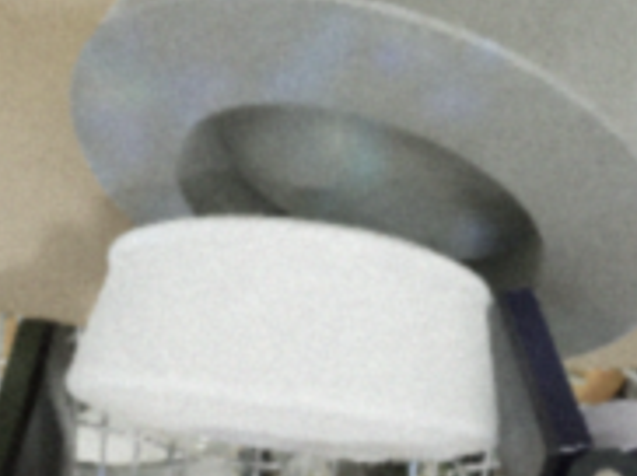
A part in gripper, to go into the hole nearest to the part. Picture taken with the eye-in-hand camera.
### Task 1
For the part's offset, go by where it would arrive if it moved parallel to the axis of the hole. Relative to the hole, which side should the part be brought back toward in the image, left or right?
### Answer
Right
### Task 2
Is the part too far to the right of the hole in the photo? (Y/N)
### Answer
N
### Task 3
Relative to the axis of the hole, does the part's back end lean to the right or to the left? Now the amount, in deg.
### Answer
Right, 13.8°
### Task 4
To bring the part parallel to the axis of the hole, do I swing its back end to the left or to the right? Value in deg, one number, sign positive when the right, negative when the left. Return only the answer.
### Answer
-13.8
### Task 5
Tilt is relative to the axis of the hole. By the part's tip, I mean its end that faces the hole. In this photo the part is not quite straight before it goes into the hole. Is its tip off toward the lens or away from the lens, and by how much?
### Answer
Toward the lens, 6.7°
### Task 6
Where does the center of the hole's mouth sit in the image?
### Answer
[352, 233]
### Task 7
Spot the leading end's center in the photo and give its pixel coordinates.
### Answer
[300, 281]
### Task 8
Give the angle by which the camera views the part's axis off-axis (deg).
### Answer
73.0°
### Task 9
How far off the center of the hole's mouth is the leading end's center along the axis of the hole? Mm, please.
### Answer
13.0 mm
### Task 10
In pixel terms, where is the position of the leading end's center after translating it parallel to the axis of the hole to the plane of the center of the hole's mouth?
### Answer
[323, 223]
